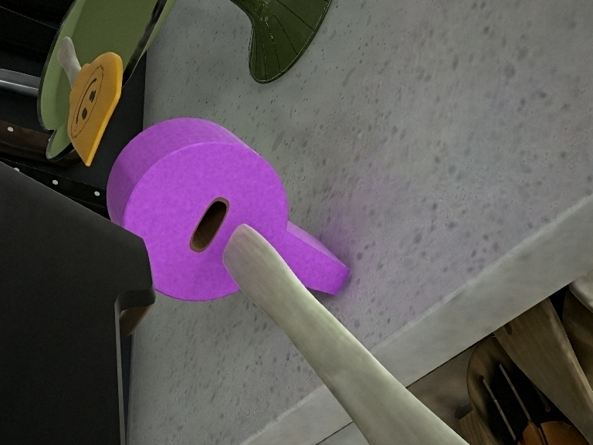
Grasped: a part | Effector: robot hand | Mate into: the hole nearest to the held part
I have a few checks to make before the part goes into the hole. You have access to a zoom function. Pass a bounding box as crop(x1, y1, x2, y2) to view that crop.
crop(140, 190, 310, 360)
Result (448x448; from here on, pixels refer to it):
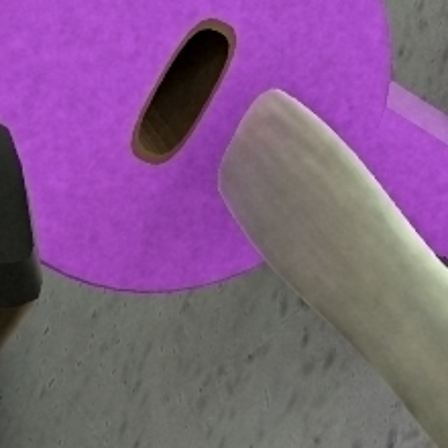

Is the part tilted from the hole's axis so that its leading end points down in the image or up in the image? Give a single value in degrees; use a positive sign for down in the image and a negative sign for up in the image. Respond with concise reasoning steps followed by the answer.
Leading end at (246, 134)
50 mm back along its center line: (341, 246)
If it were straight, that would be at (364, 279)
The difference has a component of 36.2 px up in the image
At about 6.78 px/mm, that's 36.2 / 6.78 = 5.3 mm
Its rear end leans asin(5.3 / 50) = 6° that way, so its leading end points down in the image
Answer: +6

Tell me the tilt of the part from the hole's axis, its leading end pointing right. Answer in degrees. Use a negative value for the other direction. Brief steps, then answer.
Leading end at (246, 134)
50 mm back along its center line: (341, 246)
If it were straight, that would be at (364, 279)
The difference has a component of 22.2 px left
At about 7.3 px/mm, that's 22.2 / 7.3 = 3.0 mm
Its rear end leans asin(3.0 / 50) = 3° that way, so its leading end points right
Answer: +3
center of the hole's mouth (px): (183, 92)
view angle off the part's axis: 22 degrees
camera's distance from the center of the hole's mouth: 30.4 cm
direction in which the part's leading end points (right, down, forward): [-0.33, -0.27, 0.91]
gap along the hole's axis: 18.9 mm
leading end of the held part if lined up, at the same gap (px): (218, 136)
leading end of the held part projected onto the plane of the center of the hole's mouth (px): (210, 90)
